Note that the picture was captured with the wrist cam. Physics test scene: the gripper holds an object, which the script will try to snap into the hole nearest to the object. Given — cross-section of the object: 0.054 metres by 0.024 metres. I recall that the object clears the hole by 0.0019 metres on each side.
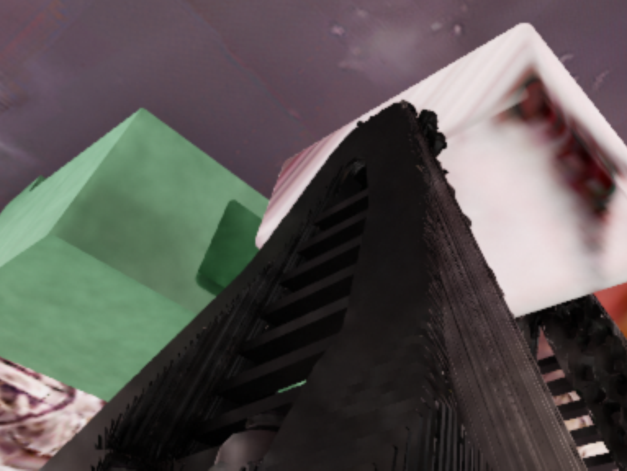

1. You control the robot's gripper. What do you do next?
Tilt the object's tail end 3° to the far side, pivoting on its leading end. Move the object 16.2 mm to the far side. Then slide it straight in.

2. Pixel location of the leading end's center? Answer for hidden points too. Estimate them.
[351, 258]

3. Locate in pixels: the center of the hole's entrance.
[290, 287]

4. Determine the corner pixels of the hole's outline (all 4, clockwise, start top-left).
[230, 196], [362, 290], [349, 374], [192, 282]

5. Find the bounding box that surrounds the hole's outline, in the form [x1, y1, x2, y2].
[192, 196, 362, 374]

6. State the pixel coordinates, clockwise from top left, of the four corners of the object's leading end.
[282, 159], [424, 266], [417, 352], [248, 246]

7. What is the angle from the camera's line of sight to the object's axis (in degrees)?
49°

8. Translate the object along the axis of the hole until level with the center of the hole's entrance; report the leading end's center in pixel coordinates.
[249, 305]

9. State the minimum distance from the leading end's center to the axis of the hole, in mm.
16.2 mm
